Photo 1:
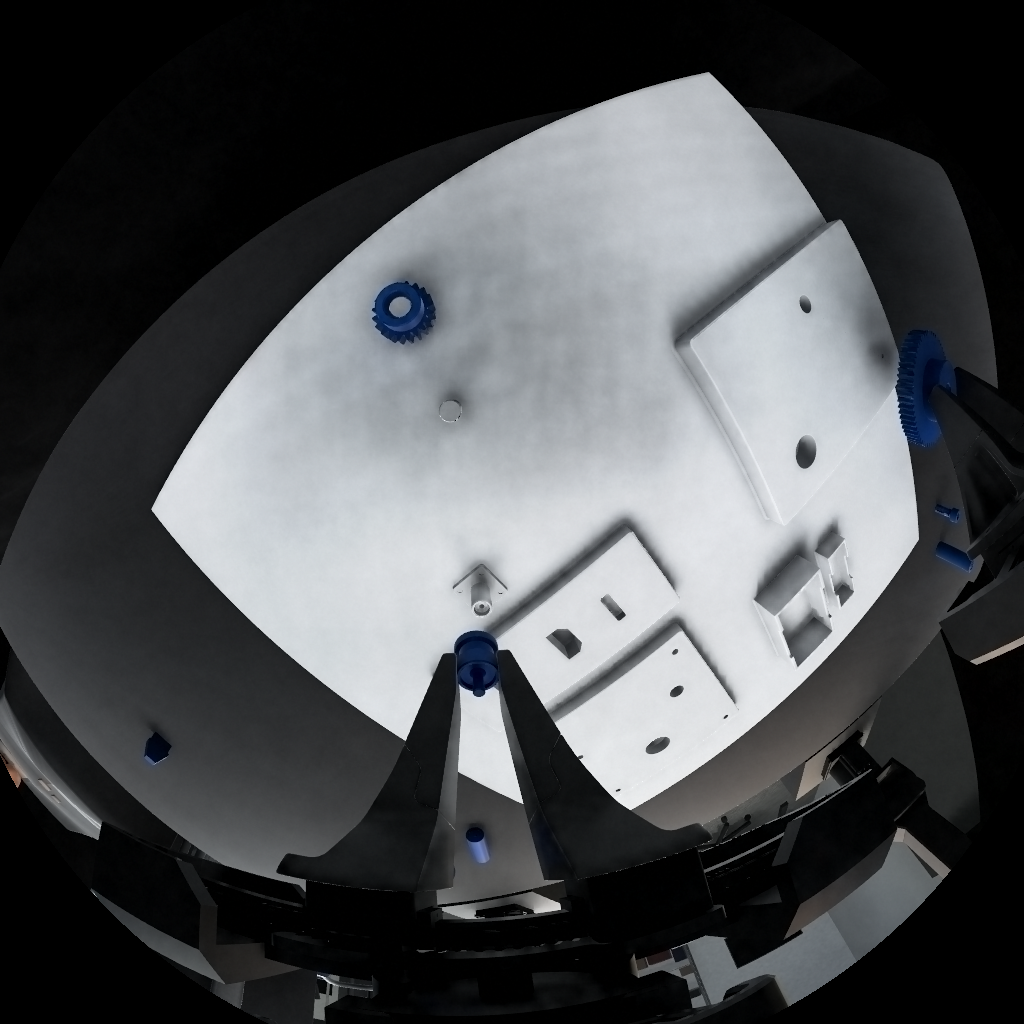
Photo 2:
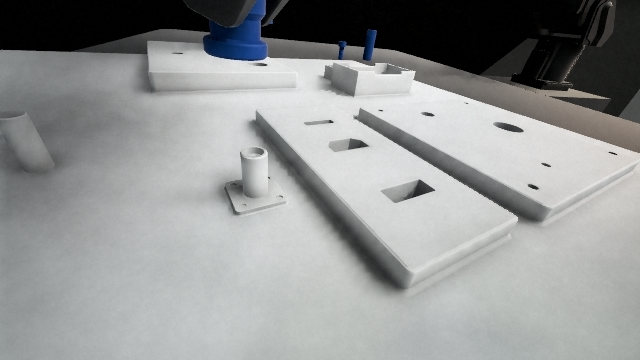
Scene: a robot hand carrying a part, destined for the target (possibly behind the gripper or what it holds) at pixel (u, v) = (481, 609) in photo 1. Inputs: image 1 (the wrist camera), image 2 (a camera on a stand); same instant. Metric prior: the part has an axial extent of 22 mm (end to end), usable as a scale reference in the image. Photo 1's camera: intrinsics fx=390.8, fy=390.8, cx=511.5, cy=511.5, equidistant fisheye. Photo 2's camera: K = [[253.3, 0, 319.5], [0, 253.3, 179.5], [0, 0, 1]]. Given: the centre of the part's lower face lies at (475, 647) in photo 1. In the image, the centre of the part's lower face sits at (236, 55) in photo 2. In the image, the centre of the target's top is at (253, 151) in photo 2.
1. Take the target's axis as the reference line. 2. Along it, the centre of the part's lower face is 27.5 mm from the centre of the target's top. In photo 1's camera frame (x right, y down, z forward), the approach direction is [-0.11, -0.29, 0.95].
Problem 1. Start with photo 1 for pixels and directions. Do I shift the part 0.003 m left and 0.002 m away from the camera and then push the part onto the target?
No. That move goes the wrong way. Shift the part 0.003 m right and 0.002 m away from the camera. Then push it straight on.
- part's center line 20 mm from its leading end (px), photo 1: (478, 688)
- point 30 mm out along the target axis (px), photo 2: (249, 43)
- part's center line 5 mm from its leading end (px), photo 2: (235, 31)
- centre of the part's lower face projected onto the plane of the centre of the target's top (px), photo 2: (243, 155)
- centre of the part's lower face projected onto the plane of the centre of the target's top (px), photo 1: (473, 605)
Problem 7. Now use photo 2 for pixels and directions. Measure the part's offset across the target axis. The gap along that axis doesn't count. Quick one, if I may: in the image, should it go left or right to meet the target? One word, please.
right
